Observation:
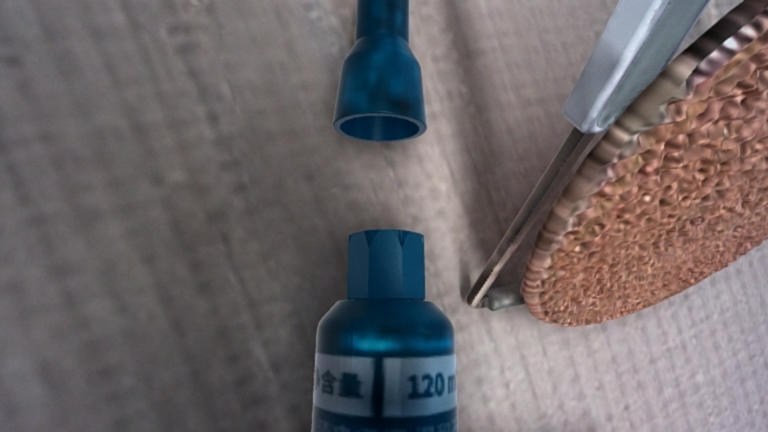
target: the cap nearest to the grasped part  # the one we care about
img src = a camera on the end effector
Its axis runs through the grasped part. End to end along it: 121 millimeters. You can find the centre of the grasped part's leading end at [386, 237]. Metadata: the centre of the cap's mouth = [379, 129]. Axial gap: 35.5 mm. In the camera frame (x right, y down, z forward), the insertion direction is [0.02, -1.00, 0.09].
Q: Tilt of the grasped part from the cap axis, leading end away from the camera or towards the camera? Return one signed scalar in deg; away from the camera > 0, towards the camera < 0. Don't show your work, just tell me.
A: 10
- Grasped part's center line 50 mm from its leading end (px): [385, 410]
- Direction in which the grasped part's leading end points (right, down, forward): [0.01, -0.97, 0.25]
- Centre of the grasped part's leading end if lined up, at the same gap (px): [377, 237]
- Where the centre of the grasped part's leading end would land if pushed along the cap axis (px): [389, 128]
